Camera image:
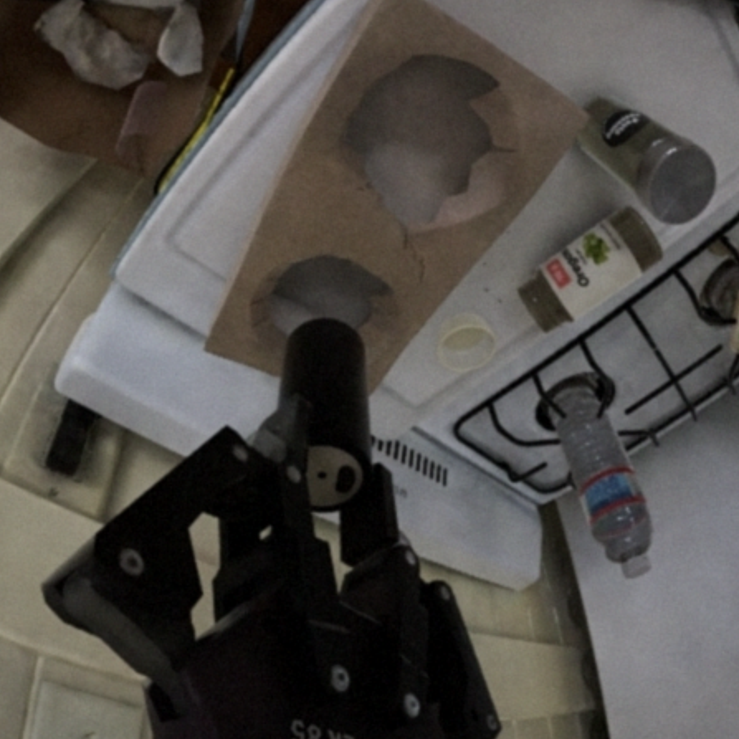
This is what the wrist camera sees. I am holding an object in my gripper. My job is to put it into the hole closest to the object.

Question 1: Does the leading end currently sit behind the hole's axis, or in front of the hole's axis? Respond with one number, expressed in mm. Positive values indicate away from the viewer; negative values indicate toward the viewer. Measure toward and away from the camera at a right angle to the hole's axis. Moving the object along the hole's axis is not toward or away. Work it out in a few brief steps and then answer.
Leading end at [324, 353], hole at [325, 319]
Gap along the axis ≈ 26.5 mm
Pushed straight in, it lands at [324, 320]
Its miss has a component of 1.5 px away from the viewer
Scale that way ≈ 1.45 px/mm
Offset = 1.5 / 1.45 = 1.0 mm
So: 1.0
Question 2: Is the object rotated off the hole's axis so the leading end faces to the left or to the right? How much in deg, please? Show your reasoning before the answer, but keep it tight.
Leading end at [324, 353]
50 mm back along its center line: [322, 410]
If it were straight, that would be at [324, 430]
The difference has a component of 1.9 px to the left
At about 2.34 px/mm, that's 1.9 / 2.34 = 0.8 mm
Its tail end leans asin(0.8 / 50) = 1° that way, so its leading end points to the right
So: 1° right
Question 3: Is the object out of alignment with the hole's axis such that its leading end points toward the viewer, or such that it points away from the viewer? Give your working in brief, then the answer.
Leading end at [324, 353]
50 mm back along its center line: [322, 410]
If it were straight, that would be at [324, 430]
The difference has a component of 17.5 px toward the viewer
At about 1.52 px/mm, that's 17.5 / 1.52 = 11.5 mm
Its tail end leans asin(11.5 / 50) = 13° that way, so its leading end points away from the viewer
So: Away
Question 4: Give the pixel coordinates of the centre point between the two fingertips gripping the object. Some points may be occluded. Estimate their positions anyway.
[326, 446]
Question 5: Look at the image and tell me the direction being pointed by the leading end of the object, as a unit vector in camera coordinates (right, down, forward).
[0.01, -0.52, 0.86]
